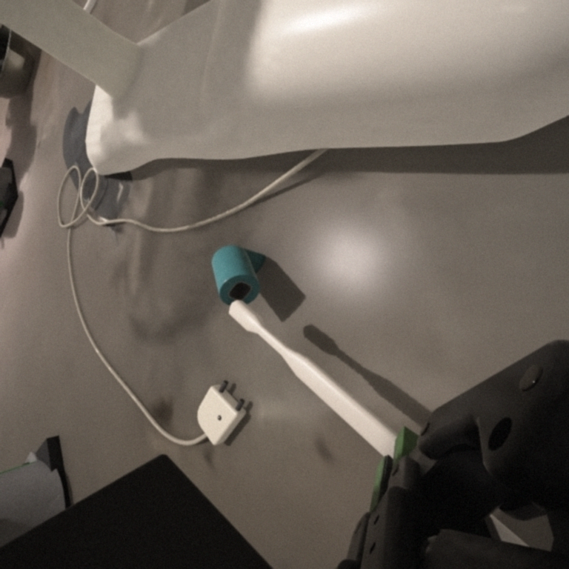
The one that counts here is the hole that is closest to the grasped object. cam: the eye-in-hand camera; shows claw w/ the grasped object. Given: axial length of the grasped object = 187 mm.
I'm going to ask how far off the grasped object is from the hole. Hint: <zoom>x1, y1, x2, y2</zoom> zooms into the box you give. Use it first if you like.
<zoom>180, 260, 280, 360</zoom>
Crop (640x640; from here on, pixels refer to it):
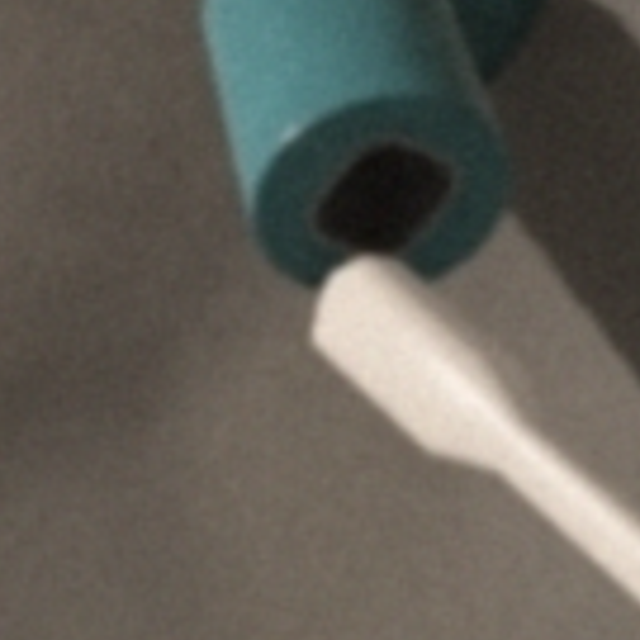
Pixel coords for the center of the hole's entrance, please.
[384, 200]
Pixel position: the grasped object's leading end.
[339, 286]
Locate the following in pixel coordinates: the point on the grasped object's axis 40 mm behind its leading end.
[571, 493]
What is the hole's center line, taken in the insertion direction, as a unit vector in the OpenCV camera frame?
[-0.31, -0.61, 0.73]
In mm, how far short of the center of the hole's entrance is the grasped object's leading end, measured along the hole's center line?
15 mm
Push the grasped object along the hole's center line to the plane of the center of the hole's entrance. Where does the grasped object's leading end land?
[314, 198]
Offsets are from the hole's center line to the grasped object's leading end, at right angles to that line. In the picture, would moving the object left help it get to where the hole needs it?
No
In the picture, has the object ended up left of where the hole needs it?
Yes
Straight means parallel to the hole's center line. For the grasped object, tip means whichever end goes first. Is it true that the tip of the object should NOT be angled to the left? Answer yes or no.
yes
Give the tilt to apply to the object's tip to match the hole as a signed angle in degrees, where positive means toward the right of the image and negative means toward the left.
+24°
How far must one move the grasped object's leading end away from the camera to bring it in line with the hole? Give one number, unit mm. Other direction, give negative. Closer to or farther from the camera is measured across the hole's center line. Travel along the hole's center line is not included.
+3
